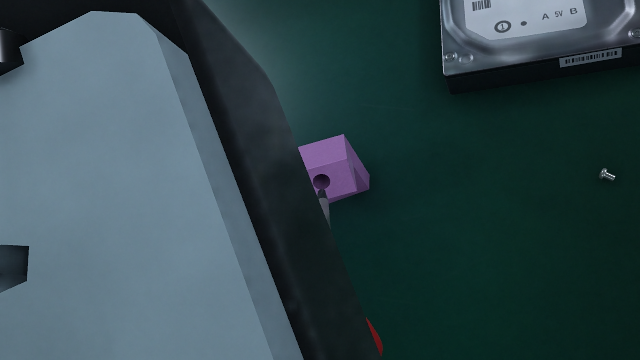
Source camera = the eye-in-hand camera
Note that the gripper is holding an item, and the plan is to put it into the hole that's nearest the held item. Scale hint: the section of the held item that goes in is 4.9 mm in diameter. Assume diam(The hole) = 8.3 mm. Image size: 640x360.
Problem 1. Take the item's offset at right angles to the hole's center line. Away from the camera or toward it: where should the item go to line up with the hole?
Away from it
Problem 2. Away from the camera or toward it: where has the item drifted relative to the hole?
Toward it
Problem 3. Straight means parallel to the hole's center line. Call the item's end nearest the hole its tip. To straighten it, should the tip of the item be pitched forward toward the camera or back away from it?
The tip should be pitched forward toward the camera.
